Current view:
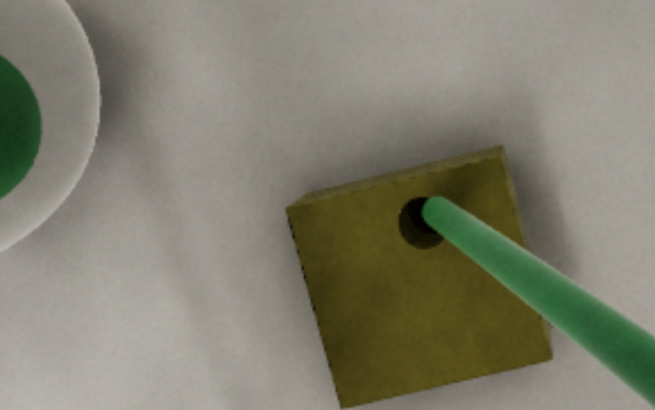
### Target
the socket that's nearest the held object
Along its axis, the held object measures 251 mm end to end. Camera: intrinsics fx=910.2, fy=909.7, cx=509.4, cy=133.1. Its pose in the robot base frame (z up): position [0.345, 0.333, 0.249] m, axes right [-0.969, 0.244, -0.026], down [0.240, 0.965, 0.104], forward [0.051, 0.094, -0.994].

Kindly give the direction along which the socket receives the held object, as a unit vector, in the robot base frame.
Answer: [0.00, 0.00, -1.00]

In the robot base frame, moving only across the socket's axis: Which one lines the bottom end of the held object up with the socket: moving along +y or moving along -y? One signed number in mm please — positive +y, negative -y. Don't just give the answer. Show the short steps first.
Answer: Move right ≈ -3.9 mm, along [-0.97, 0.24, 0.00]
Move down in the image ≈ 3.5 mm, along [0.24, 0.97, 0.00]
y: -3.9 × 0.24 + 3.5 × 0.97 = 2.5 mm
Final answer: 2.5

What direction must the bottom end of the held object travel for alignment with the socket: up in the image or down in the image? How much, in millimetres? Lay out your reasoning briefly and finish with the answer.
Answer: Leading end at (437, 211), socket at (423, 223)
Gap along the axis ≈ 3.2 mm
Pushed straight in, it lands at (438, 209)
Its miss has a component of 13.8 px up in the image
Scale that way ≈ 3.92 px/mm
Offset = 13.8 / 3.92 = 3.5 mm
Final answer: Down, 3.5 mm

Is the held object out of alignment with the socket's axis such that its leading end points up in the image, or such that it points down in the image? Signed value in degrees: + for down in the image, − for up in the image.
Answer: -1

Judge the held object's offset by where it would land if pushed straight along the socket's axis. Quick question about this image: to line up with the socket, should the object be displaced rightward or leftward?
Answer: It should be displaced leftward.

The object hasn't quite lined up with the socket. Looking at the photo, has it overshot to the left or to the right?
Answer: It has overshot to the right.

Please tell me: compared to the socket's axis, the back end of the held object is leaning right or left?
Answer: Right

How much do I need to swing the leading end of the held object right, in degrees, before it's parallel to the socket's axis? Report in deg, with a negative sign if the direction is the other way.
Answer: 20

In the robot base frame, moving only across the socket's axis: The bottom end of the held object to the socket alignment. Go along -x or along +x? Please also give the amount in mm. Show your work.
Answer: Move right ≈ -3.9 mm, along [-0.97, 0.24, 0.00]
Move down in the image ≈ 3.5 mm, along [0.24, 0.97, 0.00]
x: -3.9 × -0.97 + 3.5 × 0.24 = 4.6 mm
Final answer: +x, 4.6 mm

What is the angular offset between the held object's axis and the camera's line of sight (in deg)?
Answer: 18°

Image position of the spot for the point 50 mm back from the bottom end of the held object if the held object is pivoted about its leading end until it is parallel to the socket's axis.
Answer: (409, 260)

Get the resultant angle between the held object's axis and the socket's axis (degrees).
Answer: 21°
